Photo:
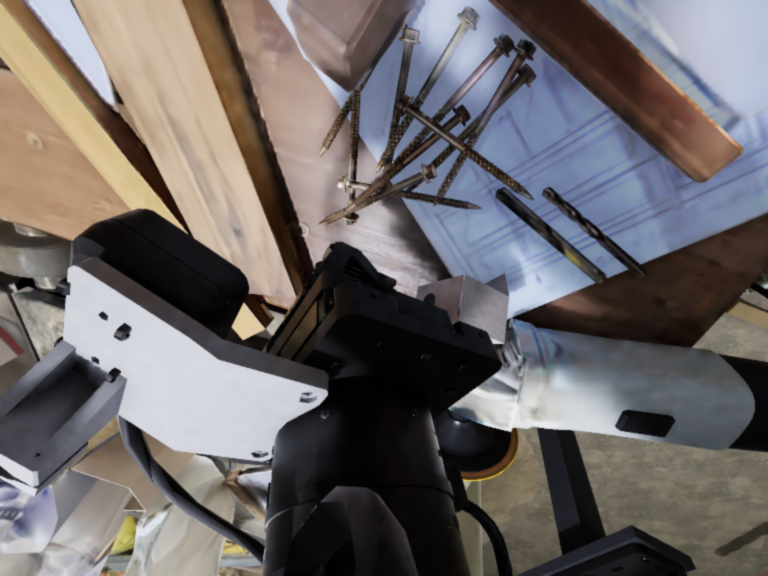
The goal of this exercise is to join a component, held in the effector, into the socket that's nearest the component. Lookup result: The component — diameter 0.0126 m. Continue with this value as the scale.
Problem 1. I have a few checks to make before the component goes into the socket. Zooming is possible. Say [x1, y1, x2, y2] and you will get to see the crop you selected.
[370, 240, 470, 340]
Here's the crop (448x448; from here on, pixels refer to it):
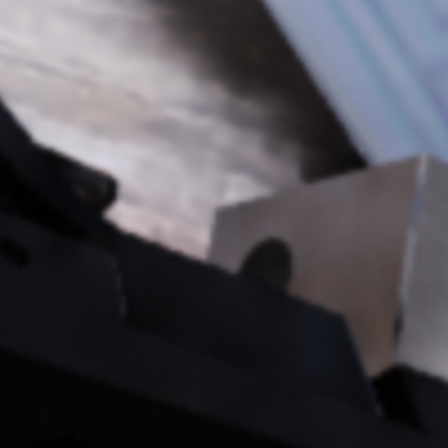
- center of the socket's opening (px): (262, 280)
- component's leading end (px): (108, 197)
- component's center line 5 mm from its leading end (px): (79, 184)
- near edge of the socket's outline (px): (286, 291)
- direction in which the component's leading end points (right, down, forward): [0.83, 0.36, 0.43]
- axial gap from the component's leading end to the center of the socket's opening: 30.2 mm
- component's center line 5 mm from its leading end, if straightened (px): (79, 184)
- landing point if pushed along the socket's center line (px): (272, 269)

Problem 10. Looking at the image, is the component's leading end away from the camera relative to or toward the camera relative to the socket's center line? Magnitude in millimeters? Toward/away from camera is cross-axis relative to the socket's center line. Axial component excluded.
toward, 1.4 mm

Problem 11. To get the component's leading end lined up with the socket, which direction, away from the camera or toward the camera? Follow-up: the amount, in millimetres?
away, 1.4 mm
